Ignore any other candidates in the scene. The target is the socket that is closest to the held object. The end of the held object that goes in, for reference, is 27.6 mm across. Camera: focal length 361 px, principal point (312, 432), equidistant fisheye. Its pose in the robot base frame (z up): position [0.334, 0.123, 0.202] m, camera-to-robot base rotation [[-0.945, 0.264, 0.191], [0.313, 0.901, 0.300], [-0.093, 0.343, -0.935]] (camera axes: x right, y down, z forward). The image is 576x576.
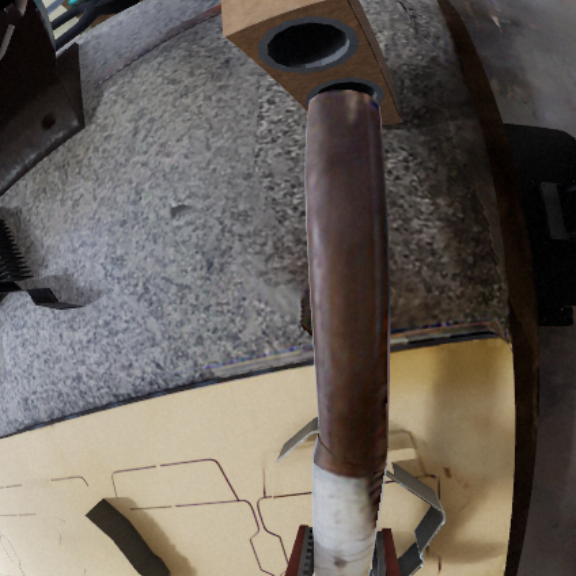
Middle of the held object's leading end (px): (343, 105)
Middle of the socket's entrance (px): (308, 47)
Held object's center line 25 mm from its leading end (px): (345, 162)
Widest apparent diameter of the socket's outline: 82 px
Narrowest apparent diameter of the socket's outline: 44 px
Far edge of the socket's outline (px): (313, 67)
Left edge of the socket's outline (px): (268, 54)
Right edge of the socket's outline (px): (349, 42)
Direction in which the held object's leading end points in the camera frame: [-0.01, -0.94, -0.34]
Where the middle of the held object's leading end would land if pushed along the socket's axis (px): (334, 58)
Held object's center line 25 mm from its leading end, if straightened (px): (353, 162)

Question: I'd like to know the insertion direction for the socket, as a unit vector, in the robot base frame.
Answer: [-0.20, -0.98, 0.00]

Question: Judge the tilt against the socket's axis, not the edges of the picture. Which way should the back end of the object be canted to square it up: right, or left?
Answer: It should be canted right.

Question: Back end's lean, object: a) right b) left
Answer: b

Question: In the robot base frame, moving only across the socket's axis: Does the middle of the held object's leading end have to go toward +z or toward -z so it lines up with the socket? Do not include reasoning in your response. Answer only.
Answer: +z

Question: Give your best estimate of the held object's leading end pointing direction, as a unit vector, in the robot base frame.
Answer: [-0.31, -0.95, 0.00]

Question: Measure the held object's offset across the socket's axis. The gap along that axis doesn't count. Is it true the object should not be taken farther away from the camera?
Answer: Yes

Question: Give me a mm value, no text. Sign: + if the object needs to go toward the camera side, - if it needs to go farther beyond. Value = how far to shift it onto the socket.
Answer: 10
